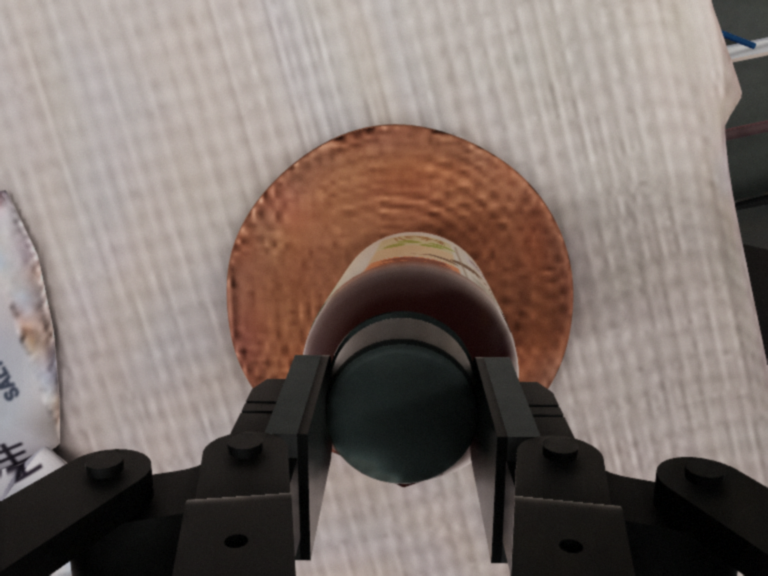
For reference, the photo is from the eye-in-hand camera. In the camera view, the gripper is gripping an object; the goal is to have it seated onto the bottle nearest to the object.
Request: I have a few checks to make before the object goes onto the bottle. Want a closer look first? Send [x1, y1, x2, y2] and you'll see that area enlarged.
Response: [180, 140, 590, 550]
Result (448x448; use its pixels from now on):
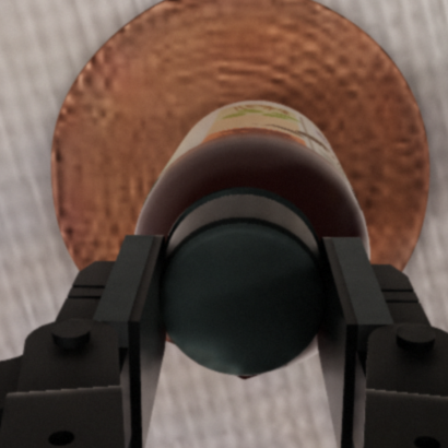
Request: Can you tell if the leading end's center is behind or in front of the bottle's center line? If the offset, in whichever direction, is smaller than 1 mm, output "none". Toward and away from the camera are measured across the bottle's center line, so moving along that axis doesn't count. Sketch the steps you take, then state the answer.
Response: Leading end at (242, 262), bottle at (246, 322)
Gap along the axis ≈ 9.4 mm
Pushed straight on, it lands at (243, 250)
Its miss has a component of 71.3 px toward the viewer
Scale that way ≈ 4.88 px/mm
Offset = 71.3 / 4.88 = 14.6 mm
Answer: In front
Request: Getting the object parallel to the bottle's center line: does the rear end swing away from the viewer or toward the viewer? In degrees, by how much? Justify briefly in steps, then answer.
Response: If it were straight, the object would be seen about 15° from end-on
It's seen about 21° from end-on
Its rear end leans 21 - 15 = 6° away from the viewer, so its leading end points toward the viewer
Answer: Toward, 6°
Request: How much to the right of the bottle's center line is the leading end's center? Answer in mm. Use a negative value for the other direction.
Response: -1.6
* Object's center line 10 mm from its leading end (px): (242, 283)
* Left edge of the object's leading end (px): (163, 257)
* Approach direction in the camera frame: [0.05, -0.14, 0.99]
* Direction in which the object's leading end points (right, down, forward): [0.03, -0.26, 0.97]
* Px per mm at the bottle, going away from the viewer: 4.8
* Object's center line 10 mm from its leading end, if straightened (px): (241, 277)
